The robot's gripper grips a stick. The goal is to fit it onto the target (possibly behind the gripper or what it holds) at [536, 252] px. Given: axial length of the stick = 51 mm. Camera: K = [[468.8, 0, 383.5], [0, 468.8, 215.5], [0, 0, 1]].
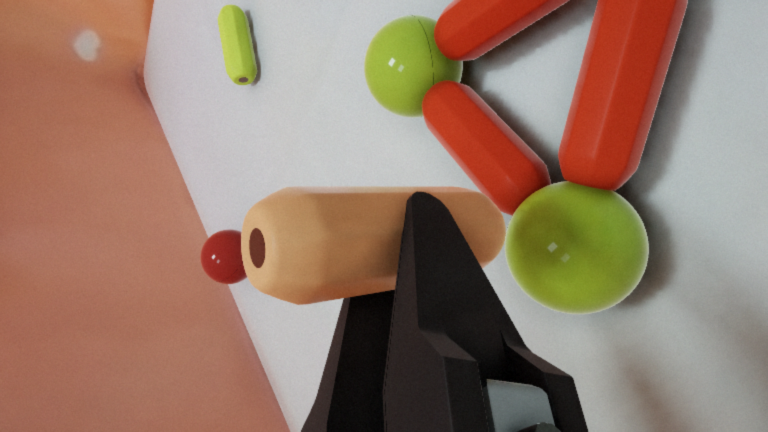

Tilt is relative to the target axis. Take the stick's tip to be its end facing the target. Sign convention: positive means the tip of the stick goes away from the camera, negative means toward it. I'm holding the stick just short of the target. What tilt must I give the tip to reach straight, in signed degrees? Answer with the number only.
3
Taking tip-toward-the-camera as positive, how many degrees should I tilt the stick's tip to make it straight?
-3 degrees
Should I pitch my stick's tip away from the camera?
Yes.
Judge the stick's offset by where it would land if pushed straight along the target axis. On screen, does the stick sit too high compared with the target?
Yes
